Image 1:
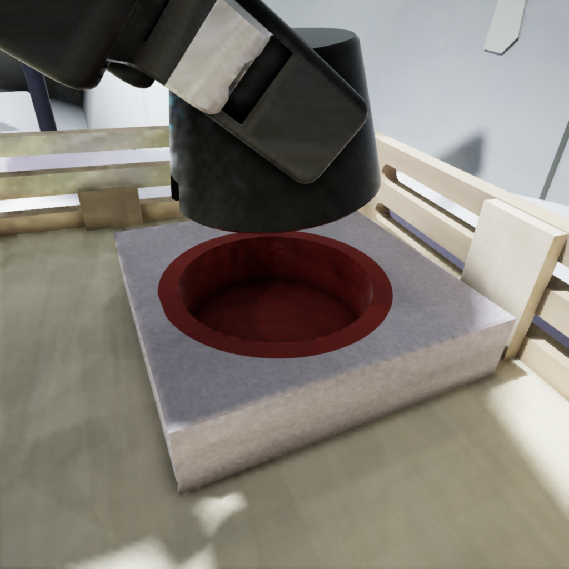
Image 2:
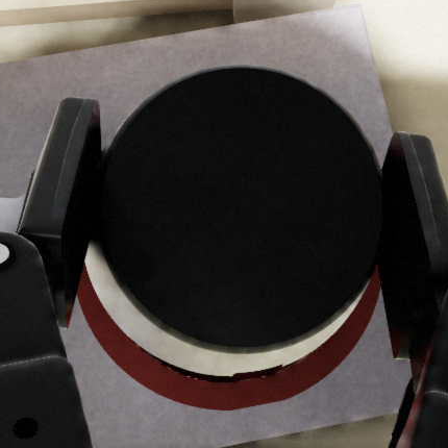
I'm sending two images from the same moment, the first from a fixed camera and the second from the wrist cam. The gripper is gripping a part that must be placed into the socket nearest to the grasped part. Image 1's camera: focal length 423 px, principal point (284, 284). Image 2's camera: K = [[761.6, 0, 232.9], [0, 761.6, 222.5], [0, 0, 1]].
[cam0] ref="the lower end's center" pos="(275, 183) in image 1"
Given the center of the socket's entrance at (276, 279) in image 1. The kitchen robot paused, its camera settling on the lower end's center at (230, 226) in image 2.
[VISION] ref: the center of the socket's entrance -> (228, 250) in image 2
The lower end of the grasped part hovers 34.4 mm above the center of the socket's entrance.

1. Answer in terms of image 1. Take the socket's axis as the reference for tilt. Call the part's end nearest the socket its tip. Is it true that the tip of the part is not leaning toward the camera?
Yes
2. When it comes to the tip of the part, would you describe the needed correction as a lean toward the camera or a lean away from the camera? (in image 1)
Toward
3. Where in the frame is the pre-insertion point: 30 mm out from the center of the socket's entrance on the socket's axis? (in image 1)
(277, 197)
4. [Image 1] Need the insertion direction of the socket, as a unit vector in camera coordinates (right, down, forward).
[-0.03, 0.84, 0.54]
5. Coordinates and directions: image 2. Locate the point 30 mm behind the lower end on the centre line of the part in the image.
(240, 210)
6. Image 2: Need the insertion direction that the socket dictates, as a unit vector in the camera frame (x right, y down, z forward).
[-0.02, 0.20, 0.98]
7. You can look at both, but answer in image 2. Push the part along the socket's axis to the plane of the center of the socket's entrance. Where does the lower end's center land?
(228, 252)
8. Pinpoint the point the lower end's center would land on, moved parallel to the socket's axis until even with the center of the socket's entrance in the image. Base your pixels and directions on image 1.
(274, 279)
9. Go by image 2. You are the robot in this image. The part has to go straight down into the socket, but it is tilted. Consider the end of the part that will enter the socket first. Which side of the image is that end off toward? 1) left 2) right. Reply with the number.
1
